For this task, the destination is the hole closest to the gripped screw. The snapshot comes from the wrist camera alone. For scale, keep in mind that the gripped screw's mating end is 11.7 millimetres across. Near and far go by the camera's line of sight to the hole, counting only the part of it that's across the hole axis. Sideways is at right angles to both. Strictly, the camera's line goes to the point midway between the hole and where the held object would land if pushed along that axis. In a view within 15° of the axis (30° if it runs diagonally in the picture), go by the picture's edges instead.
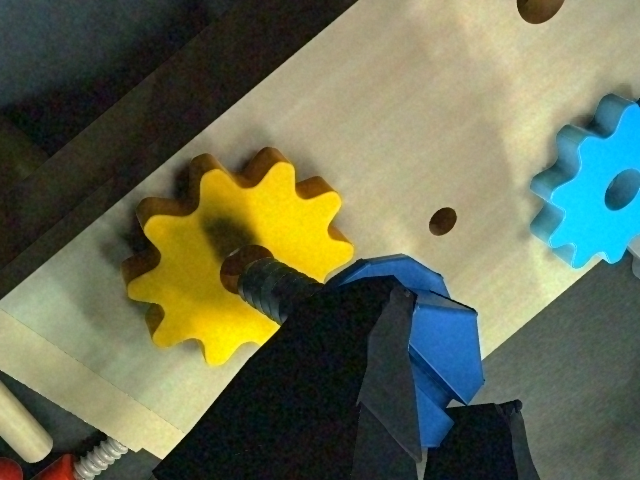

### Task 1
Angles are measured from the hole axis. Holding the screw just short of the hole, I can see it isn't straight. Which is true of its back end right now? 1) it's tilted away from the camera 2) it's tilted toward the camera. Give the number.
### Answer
2

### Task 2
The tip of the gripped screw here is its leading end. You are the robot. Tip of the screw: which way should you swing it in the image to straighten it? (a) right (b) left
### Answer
a

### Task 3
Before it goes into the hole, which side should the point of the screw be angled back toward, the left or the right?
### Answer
It should be angled back toward the right.

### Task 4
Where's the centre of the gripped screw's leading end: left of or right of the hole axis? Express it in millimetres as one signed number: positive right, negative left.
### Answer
1

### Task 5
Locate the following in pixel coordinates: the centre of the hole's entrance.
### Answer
[248, 270]

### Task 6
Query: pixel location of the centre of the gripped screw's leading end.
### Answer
[258, 282]

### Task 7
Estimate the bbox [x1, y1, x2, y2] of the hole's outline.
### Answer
[220, 245, 275, 295]

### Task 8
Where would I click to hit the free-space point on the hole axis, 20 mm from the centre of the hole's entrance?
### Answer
[278, 319]

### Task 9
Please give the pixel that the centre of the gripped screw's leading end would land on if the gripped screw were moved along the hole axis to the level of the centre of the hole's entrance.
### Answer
[250, 270]

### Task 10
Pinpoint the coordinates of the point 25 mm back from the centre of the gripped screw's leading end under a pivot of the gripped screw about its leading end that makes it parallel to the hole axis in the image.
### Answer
[299, 348]

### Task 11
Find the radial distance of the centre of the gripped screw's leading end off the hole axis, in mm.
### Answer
1
